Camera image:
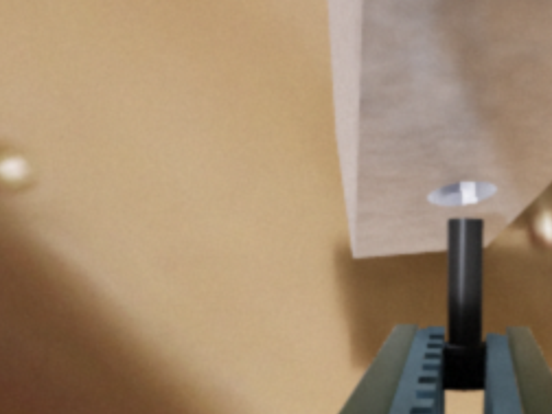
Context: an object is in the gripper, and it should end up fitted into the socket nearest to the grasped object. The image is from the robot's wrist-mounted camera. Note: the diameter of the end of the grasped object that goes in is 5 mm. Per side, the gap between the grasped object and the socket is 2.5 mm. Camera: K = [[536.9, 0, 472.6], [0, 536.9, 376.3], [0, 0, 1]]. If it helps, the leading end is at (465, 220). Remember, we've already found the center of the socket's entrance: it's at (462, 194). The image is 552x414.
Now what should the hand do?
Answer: Tilt the object's back end 8° right and 8° towards the camera, pivoting on its leading end. Move the object 2.6 mm away from the camera. Then slide it straight in.
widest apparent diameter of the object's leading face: 36 px
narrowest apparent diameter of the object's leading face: 5 px
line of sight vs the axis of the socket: 73°
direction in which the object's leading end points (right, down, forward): [0.00, -0.99, -0.16]
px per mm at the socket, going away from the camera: 2.2
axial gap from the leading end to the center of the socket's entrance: 4.4 mm
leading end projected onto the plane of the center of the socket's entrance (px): (461, 188)
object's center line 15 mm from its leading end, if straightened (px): (479, 329)
